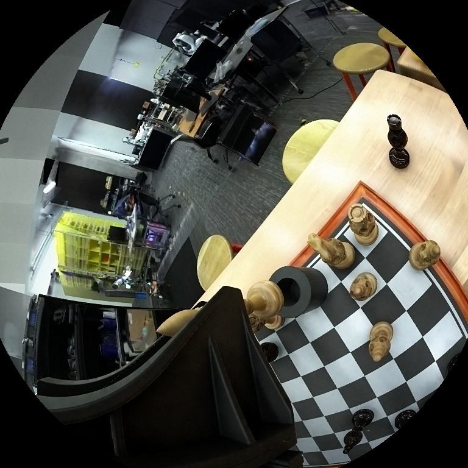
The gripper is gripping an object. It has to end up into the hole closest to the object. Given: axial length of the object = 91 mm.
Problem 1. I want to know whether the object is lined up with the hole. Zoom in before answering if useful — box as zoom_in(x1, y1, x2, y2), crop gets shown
zoom_in(110, 170, 370, 430)
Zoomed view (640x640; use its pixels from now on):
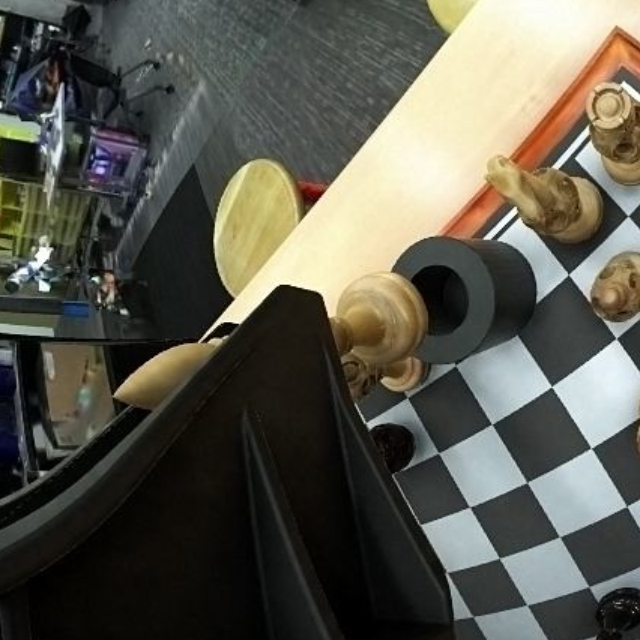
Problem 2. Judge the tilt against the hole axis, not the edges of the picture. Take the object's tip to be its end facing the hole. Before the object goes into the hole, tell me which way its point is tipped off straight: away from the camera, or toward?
Away
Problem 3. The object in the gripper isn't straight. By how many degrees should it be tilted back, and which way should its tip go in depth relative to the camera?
3°, tip toward the camera
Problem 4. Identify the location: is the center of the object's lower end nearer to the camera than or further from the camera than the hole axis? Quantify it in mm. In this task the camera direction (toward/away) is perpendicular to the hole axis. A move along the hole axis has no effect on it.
nearer, 12 mm
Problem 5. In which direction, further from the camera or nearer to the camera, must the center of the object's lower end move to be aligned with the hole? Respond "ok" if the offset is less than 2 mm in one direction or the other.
further
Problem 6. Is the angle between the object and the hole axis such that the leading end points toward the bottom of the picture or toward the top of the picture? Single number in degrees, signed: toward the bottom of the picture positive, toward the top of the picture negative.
-9
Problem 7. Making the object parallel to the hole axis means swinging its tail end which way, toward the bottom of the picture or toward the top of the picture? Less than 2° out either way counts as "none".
up
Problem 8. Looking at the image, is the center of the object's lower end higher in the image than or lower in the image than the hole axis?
lower
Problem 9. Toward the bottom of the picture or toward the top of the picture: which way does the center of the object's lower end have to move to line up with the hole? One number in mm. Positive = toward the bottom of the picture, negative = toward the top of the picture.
-3
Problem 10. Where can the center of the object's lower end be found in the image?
[388, 315]
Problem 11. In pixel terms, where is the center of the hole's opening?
[435, 301]
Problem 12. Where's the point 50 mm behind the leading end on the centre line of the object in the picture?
[271, 359]
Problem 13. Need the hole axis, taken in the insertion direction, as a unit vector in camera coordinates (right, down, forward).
[0.75, 0.19, 0.63]
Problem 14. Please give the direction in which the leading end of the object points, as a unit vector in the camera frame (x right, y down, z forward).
[0.69, 0.06, 0.72]
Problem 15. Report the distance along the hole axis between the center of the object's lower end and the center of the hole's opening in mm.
49 mm
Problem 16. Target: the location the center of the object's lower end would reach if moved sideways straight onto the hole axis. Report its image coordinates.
[359, 309]
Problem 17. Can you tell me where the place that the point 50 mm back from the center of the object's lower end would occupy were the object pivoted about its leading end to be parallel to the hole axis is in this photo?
[260, 328]
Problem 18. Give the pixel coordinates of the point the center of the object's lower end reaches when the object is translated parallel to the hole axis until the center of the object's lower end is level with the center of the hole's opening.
[460, 304]
